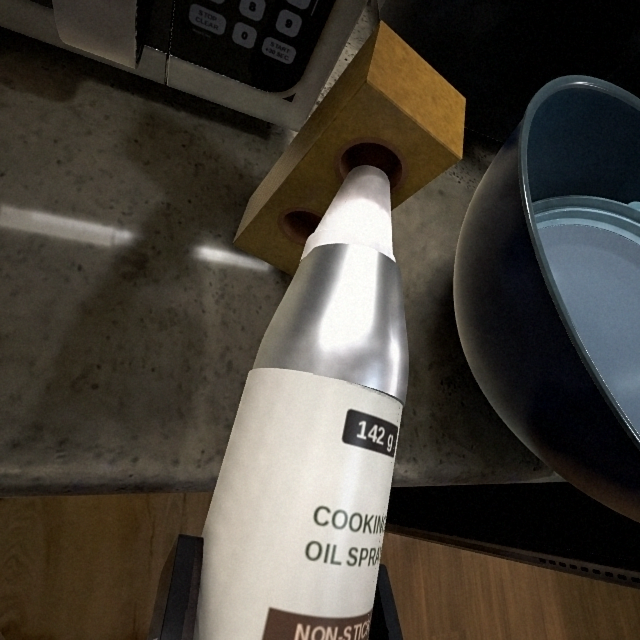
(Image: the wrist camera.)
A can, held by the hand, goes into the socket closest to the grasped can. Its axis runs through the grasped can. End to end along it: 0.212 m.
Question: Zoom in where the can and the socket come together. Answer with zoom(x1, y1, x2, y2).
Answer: zoom(230, 70, 490, 330)
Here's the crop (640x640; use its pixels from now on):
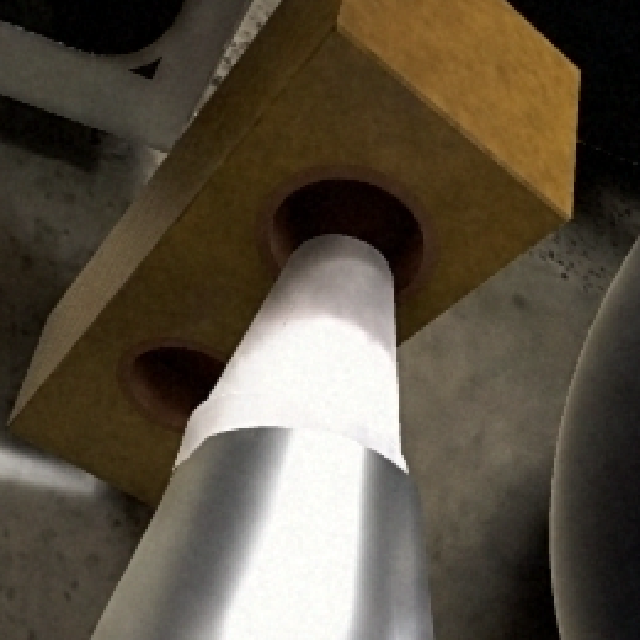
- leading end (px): (342, 263)
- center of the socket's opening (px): (346, 246)
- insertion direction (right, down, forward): [0.20, -0.87, 0.45]
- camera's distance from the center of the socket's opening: 18.4 cm
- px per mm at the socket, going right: 5.7
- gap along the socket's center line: 6.3 mm
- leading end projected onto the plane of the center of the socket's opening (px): (347, 237)
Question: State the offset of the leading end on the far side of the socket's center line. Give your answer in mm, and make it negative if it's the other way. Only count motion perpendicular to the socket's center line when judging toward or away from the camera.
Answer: -1.9
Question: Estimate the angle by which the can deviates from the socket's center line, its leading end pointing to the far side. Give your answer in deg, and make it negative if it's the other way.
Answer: -6.7
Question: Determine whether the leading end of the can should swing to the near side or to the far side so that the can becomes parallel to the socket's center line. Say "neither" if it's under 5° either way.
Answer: far side
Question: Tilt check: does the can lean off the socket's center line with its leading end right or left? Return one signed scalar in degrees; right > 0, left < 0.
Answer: 0.6
